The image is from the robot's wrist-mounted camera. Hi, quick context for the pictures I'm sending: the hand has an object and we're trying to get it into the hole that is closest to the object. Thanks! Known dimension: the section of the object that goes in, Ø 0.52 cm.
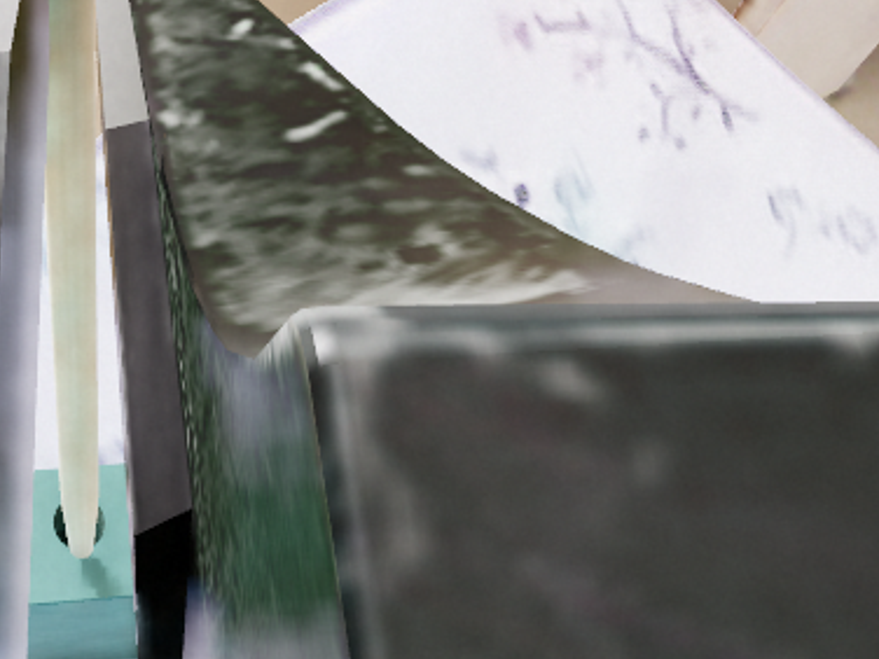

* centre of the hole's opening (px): (79, 522)
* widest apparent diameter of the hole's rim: 54 px
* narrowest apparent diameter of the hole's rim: 51 px
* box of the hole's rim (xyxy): [53, 496, 105, 550]
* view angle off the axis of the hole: 18°
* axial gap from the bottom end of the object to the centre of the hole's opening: 2.1 mm
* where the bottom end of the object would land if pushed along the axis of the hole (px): (80, 552)
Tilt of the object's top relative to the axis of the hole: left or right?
left
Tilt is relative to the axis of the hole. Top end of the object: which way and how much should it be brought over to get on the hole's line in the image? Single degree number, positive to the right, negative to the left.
7°
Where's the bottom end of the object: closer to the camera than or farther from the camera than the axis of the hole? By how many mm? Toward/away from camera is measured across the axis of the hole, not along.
4.3 mm closer
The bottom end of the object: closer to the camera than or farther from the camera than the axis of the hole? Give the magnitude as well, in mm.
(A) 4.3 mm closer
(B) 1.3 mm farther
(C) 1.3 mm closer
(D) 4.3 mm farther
A
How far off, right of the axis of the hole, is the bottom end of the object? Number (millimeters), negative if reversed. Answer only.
1.5
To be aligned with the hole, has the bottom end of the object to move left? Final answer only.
yes
